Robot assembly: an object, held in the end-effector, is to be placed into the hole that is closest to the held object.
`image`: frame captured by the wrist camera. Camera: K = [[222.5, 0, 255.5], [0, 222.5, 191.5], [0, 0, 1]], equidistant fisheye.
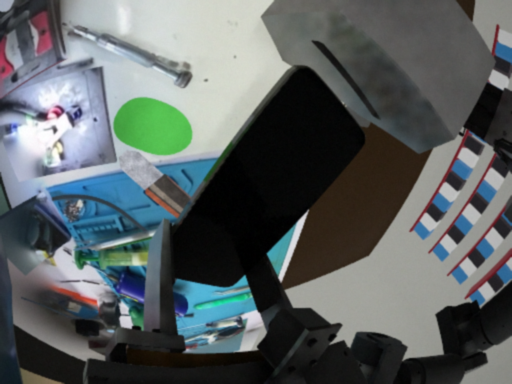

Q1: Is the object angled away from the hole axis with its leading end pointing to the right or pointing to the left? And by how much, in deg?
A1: 2° right
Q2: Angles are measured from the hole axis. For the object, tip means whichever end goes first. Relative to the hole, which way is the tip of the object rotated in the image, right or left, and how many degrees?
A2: Right, 2 degrees
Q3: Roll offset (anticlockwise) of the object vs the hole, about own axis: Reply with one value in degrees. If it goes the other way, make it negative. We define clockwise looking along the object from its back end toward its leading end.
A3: 5
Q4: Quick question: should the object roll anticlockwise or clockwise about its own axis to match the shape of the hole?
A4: clockwise
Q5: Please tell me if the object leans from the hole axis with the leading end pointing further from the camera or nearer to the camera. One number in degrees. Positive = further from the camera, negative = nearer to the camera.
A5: 4
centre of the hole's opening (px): [353, 85]
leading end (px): [340, 102]
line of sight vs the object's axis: 75°
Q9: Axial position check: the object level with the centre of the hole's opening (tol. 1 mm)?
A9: no
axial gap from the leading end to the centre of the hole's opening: 13.7 mm
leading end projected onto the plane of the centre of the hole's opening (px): [353, 85]
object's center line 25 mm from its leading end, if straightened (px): [315, 135]
